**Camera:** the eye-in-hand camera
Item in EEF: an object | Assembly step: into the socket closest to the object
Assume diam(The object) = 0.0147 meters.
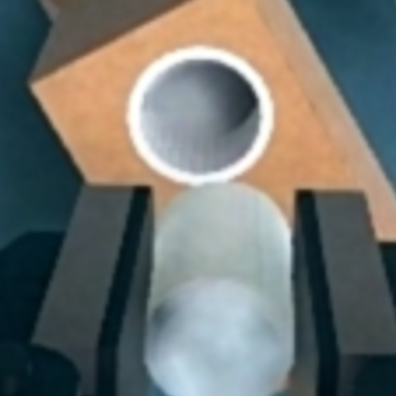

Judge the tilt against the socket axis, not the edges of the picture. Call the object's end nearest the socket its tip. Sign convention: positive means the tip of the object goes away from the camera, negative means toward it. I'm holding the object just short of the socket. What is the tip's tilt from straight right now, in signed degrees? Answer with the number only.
-6
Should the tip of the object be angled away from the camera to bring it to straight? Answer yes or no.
yes
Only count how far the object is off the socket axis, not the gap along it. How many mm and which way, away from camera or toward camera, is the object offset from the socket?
1.6 mm away from the camera.
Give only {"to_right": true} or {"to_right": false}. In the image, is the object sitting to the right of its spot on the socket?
{"to_right": true}
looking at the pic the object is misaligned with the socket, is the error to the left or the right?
to the right
